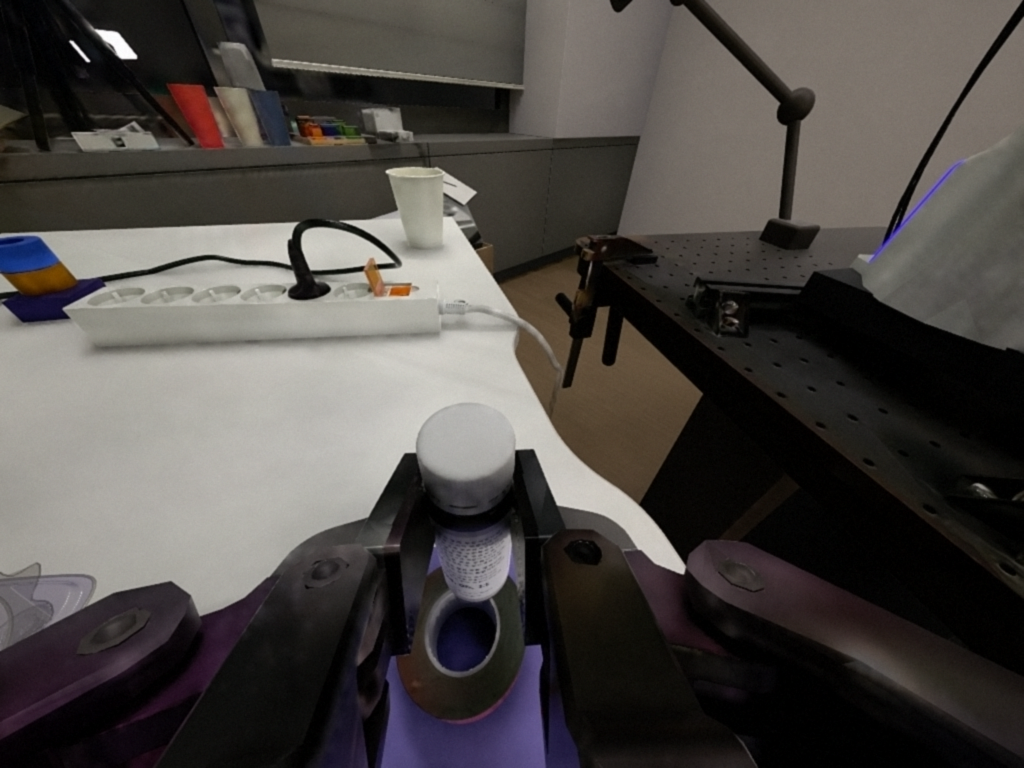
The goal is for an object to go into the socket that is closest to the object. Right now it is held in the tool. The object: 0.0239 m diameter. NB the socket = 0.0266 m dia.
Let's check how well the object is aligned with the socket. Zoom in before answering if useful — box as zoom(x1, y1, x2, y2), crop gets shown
zoom(310, 350, 680, 720)
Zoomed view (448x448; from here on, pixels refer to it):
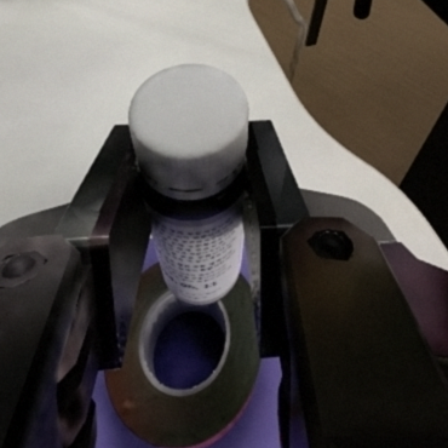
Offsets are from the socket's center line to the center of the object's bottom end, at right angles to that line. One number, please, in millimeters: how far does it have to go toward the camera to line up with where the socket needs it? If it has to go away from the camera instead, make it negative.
+11 mm
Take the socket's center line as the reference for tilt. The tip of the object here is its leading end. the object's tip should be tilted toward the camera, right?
yes
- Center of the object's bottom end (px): (202, 262)
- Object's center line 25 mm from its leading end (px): (199, 229)
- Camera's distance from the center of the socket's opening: 16.1 cm
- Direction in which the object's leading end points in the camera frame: [-0.04, 0.74, 0.67]
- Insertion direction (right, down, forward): [-0.04, 0.76, 0.65]
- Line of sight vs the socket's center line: 13°
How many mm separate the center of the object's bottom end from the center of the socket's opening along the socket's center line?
Unclear when looking along the axis: probably 23 to 40 mm. A look from the side would help.
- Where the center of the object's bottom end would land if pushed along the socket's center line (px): (204, 292)
